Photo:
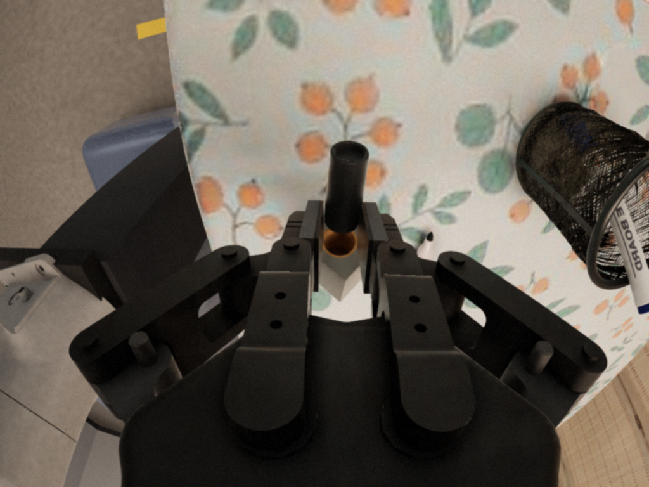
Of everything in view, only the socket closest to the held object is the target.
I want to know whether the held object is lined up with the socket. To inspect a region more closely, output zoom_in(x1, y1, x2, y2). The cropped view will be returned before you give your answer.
zoom_in(280, 110, 440, 270)
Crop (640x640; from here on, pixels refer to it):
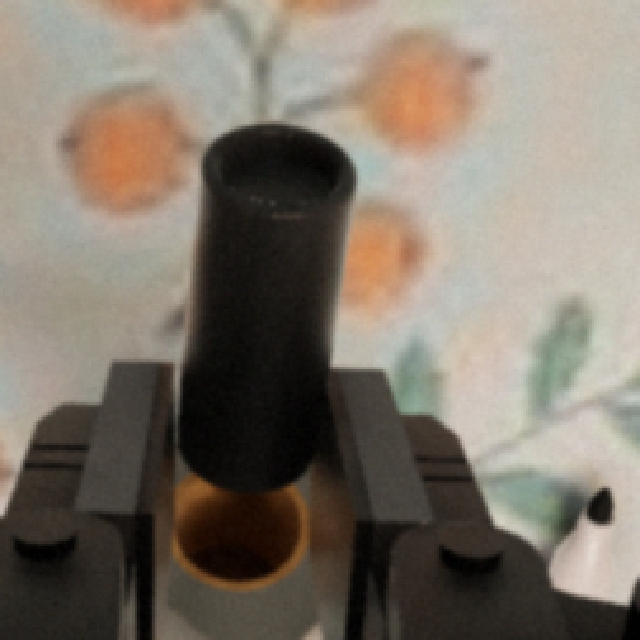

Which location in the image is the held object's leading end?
(246, 441)

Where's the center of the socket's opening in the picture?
(237, 523)

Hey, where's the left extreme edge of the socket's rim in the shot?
(174, 514)

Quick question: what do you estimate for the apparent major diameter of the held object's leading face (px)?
139

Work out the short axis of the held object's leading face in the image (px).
104

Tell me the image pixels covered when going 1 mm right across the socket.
7.9

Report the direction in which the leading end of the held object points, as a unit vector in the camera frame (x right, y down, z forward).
[-0.04, 0.60, 0.80]

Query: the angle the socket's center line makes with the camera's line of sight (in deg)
28

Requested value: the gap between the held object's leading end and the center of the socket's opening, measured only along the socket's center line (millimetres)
23.4

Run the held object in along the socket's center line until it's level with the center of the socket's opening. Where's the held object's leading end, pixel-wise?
(233, 537)

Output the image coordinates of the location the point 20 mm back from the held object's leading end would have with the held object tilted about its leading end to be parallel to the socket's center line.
(261, 334)

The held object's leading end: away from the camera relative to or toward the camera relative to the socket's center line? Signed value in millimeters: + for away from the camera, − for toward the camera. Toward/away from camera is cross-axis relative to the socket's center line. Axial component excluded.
-2.0

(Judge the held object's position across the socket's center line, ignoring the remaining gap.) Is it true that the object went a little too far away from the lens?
No

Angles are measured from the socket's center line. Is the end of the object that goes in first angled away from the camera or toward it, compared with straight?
toward

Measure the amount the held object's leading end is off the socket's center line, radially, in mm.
2.0
